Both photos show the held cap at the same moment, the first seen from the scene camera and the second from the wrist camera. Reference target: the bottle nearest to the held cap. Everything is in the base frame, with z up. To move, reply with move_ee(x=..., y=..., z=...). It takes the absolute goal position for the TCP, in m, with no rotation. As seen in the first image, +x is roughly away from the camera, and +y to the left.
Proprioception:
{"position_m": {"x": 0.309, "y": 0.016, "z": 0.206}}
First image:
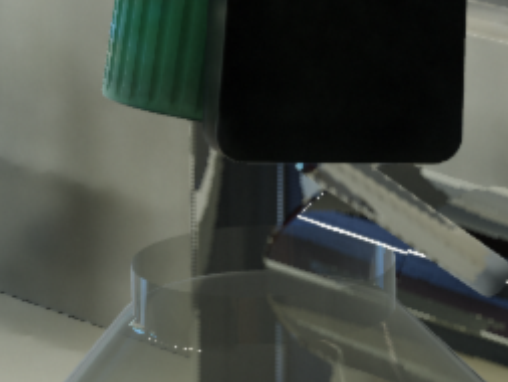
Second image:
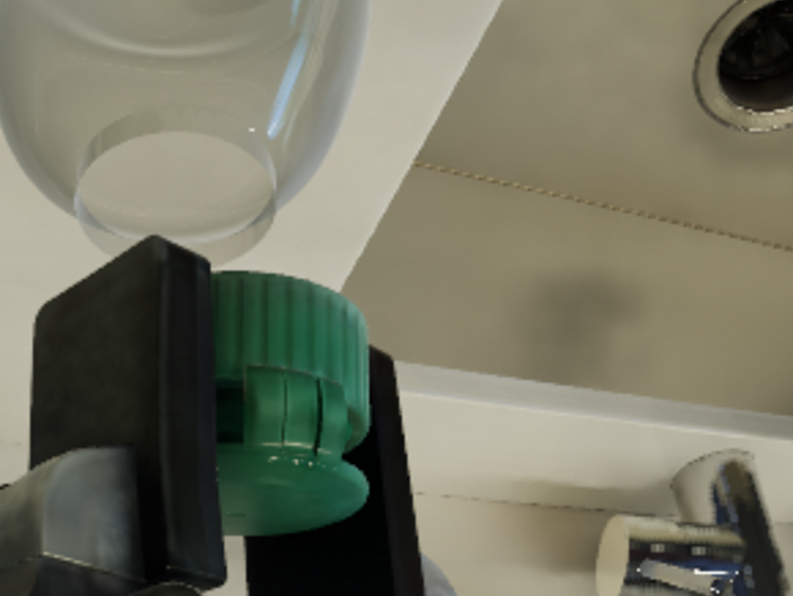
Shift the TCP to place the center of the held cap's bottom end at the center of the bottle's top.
move_ee(x=0.296, y=0.016, z=0.192)

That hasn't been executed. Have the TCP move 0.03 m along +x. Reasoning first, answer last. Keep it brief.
Now at {"x": 0.309, "y": 0.016, "z": 0.206}
Move by {"x": 0.030, "y": 0.000, "z": 0.000}
x: 0.309 + 0.030 = 0.339
y: 0.016 + 0.000 = 0.016
z: 0.206 + 0.000 = 0.206
Final answer: move_ee(x=0.339, y=0.016, z=0.206)
